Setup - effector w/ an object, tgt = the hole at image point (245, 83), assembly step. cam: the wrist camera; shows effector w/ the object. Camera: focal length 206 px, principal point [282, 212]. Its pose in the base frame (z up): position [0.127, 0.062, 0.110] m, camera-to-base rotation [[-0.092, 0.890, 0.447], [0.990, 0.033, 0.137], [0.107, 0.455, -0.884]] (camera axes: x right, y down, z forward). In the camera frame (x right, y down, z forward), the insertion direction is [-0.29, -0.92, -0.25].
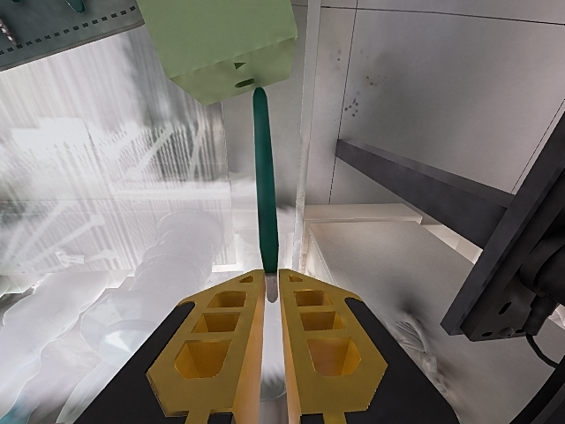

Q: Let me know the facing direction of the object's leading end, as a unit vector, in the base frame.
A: [-0.97, -0.11, -0.23]

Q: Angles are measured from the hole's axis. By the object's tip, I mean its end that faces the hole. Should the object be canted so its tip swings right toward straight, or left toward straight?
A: Left

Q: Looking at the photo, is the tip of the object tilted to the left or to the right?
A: To the right.

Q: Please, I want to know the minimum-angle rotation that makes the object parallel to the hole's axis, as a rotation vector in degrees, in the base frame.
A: [-3, -1, 14]

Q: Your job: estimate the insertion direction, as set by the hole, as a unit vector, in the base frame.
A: [-0.91, -0.35, -0.23]

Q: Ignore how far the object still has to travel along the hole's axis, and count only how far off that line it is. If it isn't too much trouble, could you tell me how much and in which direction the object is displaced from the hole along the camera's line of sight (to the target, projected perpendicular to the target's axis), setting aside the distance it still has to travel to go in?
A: 3.4 mm away from the camera

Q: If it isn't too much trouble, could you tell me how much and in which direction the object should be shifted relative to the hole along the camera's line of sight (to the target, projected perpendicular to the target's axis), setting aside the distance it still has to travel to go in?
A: 3.4 mm toward the camera

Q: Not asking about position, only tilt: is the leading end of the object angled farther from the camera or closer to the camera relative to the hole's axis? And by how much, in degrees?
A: Farther, 1°

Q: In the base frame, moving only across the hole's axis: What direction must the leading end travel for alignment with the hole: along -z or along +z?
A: +z
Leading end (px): [259, 87]
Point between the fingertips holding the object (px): [271, 277]
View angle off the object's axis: 73°
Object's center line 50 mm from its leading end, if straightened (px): [296, 214]
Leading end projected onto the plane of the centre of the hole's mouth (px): [257, 82]
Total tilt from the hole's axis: 14°
